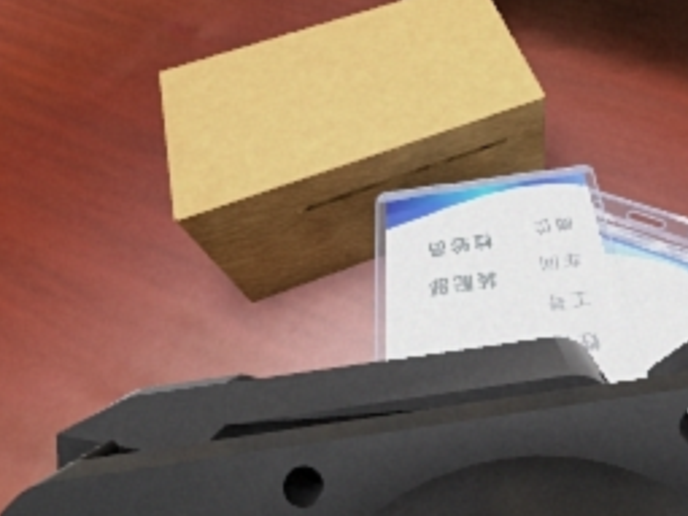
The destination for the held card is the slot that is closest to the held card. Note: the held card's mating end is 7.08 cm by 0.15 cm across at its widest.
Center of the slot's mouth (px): [404, 175]
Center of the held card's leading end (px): [484, 179]
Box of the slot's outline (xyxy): [296, 139, 506, 214]
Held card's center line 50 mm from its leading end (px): [502, 321]
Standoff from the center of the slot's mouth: 10 mm
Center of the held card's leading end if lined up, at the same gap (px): [413, 200]
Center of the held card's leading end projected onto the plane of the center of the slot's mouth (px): [473, 154]
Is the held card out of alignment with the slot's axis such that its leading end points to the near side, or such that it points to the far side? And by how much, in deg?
Far side, 7°
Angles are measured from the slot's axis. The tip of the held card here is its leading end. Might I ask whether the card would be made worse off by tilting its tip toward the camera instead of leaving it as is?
No
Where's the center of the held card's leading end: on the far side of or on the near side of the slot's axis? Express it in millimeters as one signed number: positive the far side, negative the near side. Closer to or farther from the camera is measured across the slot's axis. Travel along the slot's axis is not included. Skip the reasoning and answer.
4
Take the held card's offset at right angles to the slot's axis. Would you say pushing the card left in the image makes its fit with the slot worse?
No
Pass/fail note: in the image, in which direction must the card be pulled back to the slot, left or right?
Left
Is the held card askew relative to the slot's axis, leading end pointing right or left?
Right
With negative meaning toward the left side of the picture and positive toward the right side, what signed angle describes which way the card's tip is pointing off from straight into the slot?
+14°
